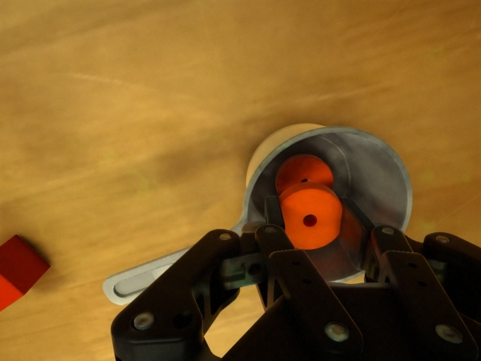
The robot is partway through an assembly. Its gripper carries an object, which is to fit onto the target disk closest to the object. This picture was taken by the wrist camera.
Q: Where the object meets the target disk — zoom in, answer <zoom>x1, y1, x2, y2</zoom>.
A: <zoom>210, 130, 360, 280</zoom>
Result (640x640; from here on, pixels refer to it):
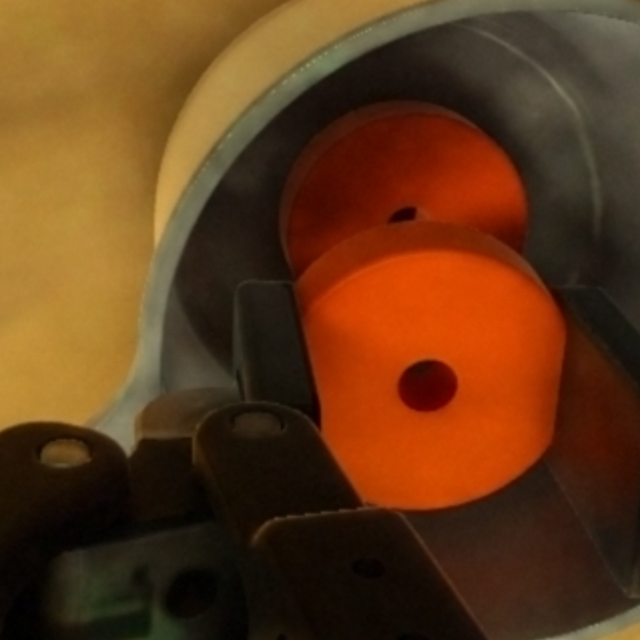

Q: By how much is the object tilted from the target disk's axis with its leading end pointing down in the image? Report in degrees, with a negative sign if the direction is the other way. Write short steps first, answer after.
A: Leading end at [412, 348]
10 mm back along its center line: [426, 386]
If it were straight, that would be at [432, 381]
The difference has a component of 5.3 px down in the image
At about 7.42 px/mm, that's 5.3 / 7.42 = 0.7 mm
Its tail end leans asin(0.7 / 10) = 4° that way, so its leading end points up in the image
Final answer: -4

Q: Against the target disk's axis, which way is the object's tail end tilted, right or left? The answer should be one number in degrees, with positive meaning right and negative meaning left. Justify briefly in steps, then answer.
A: Leading end at [412, 348]
10 mm back along its center line: [426, 386]
If it were straight, that would be at [432, 381]
The difference has a component of 5.5 px left
At about 8.02 px/mm, that's 5.5 / 8.02 = 0.7 mm
Its tail end leans asin(0.7 / 10) = 4° that way, so its leading end points right
Final answer: -4

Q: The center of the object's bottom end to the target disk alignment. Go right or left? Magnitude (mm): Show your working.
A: Leading end at [412, 348], target disk at [409, 233]
Gap along the axis ≈ 30.4 mm
Pushed straight on, it lands at [361, 268]
Its miss has a component of 45.5 px left
Scale that way ≈ 6.52 px/mm
Offset = 45.5 / 6.52 = 7.0 mm
Final answer: right, 7.0 mm

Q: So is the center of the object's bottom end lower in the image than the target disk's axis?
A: yes

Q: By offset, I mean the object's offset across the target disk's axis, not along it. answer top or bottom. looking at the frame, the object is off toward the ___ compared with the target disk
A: bottom
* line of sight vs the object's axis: 30 deg
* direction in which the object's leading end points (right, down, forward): [0.02, -0.37, 0.93]
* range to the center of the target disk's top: 20.3 cm
